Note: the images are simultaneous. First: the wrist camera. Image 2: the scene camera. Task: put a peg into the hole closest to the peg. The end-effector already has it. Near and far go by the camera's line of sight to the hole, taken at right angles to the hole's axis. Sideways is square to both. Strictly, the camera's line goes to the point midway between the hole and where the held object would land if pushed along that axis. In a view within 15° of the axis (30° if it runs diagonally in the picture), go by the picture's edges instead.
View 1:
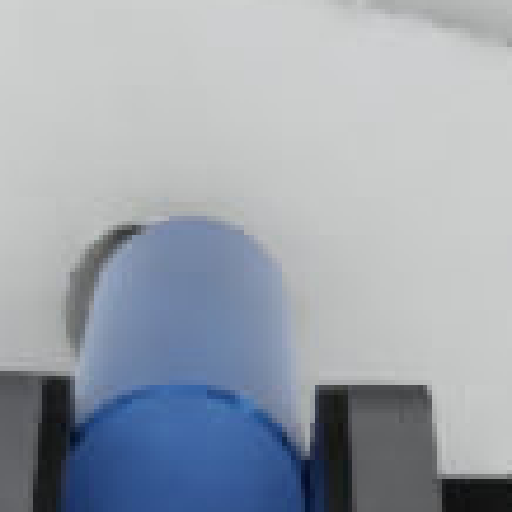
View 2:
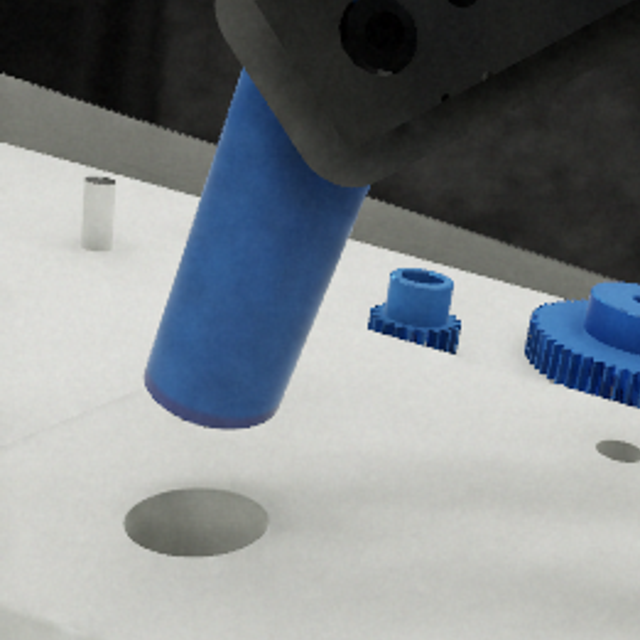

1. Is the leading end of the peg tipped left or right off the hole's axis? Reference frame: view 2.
Left

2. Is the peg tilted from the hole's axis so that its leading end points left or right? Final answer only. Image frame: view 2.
Left

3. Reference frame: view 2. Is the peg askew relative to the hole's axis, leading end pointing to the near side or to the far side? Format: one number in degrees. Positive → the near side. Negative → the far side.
-13

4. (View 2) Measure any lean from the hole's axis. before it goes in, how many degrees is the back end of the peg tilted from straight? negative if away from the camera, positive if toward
+13°
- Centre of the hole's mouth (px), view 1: (160, 312)
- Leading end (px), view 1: (191, 311)
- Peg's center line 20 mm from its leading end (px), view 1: (189, 378)
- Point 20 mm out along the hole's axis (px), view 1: (192, 308)
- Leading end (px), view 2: (213, 390)
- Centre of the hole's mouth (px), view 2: (198, 519)
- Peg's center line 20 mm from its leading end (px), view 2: (263, 256)
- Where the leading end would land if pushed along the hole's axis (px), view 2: (200, 519)
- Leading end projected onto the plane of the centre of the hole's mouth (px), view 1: (162, 314)
